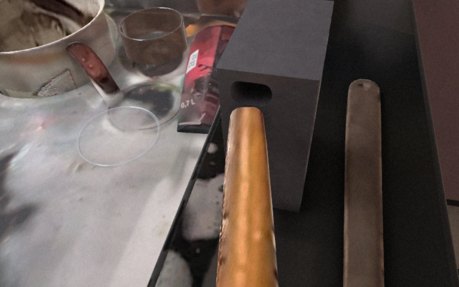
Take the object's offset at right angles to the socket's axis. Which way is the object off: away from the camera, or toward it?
away

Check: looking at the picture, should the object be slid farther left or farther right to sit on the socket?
Farther left

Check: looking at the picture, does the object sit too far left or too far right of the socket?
Too far right

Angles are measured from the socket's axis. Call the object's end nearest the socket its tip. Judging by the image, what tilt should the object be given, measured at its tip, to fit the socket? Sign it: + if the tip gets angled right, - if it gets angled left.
14°

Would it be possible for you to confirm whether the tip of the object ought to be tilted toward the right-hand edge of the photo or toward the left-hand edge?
It ought to be tilted toward the right-hand edge.
